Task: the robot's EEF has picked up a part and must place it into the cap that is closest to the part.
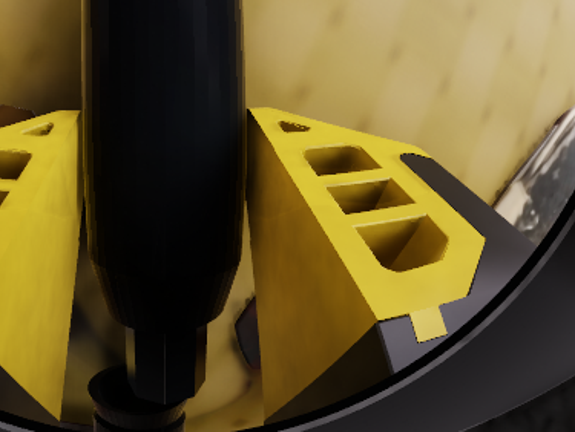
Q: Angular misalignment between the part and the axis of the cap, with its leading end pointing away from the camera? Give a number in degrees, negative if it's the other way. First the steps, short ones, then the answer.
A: Leading end at (166, 381)
50 mm back along its center line: (167, 202)
If it were straight, that would be at (171, 202)
The difference has a component of 0.3 px away from the camera
At about 1.34 px/mm, that's 0.3 / 1.34 = 0.2 mm
Its tail end leans asin(0.2 / 50) = 0° that way
Final answer: 0
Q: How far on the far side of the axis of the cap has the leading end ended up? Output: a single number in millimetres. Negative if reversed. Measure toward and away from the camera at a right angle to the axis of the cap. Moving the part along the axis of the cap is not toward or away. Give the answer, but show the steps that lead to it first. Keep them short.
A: Leading end at (166, 381), cap at (140, 387)
Gap along the axis ≈ 4.4 mm
Pushed straight in, it lands at (165, 393)
Its miss has a component of 6.3 px toward the camera
Scale that way ≈ 2.29 px/mm
Offset = 6.3 / 2.29 = 2.8 mm
Final answer: -2.8
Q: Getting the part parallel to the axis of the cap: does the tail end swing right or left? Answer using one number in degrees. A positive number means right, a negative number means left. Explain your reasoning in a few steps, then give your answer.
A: Leading end at (166, 381)
50 mm back along its center line: (167, 202)
If it were straight, that would be at (171, 202)
The difference has a component of 3.9 px left
At about 4.65 px/mm, that's 3.9 / 4.65 = 0.8 mm
Its tail end leans asin(0.8 / 50) = 1° that way, so its leading end points right
Final answer: +1
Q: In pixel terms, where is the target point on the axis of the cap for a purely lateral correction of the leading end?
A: (140, 375)
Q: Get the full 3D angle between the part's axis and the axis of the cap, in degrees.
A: 1 degree
